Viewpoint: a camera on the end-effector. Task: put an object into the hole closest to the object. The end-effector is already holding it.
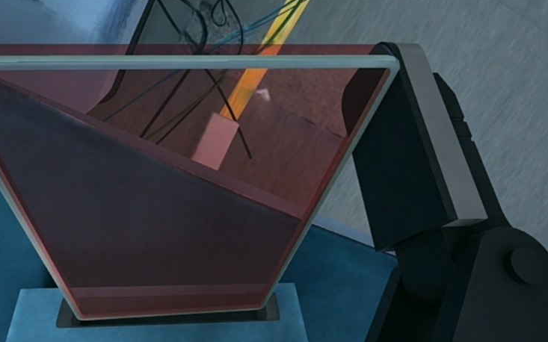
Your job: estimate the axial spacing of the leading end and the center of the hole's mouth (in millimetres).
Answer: 3 mm

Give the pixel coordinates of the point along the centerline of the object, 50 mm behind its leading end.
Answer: [175, 251]

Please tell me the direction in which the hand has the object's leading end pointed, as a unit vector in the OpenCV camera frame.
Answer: [-0.09, 0.66, 0.75]

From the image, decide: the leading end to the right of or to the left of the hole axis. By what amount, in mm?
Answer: Right, 1 mm

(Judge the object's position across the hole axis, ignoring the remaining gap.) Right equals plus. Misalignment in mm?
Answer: 1 mm

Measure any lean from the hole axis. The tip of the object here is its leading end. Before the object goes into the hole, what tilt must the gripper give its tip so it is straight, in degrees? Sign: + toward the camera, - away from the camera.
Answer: +3°

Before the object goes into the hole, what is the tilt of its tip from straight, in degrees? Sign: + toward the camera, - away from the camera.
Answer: -3°

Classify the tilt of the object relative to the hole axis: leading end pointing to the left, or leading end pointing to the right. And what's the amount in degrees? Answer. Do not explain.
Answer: Right, 1 deg

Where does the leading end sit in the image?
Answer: [173, 308]

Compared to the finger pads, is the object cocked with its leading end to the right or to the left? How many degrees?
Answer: Right, 1 deg

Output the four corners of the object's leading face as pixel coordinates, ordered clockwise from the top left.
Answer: [82, 306], [259, 296], [262, 310], [80, 322]

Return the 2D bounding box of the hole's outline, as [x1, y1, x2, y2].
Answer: [69, 294, 267, 325]

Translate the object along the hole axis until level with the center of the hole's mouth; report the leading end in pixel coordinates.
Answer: [173, 311]
